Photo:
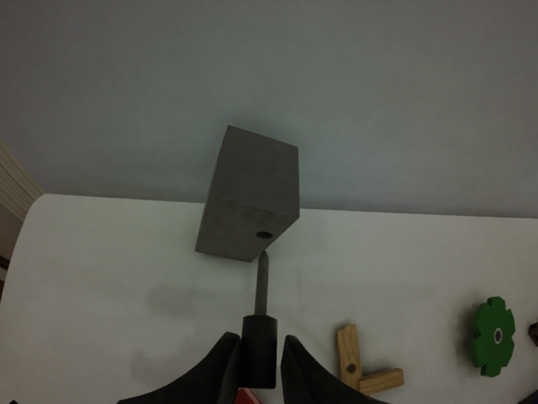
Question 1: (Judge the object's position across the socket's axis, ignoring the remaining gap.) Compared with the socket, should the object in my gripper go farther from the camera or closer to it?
It should go farther from the camera.
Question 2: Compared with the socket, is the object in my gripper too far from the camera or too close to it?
It's too close to the camera.
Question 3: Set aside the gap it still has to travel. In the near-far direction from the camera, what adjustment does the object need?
Move it farther from the camera.
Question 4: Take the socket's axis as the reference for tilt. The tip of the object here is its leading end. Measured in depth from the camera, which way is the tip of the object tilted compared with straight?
Away from the camera
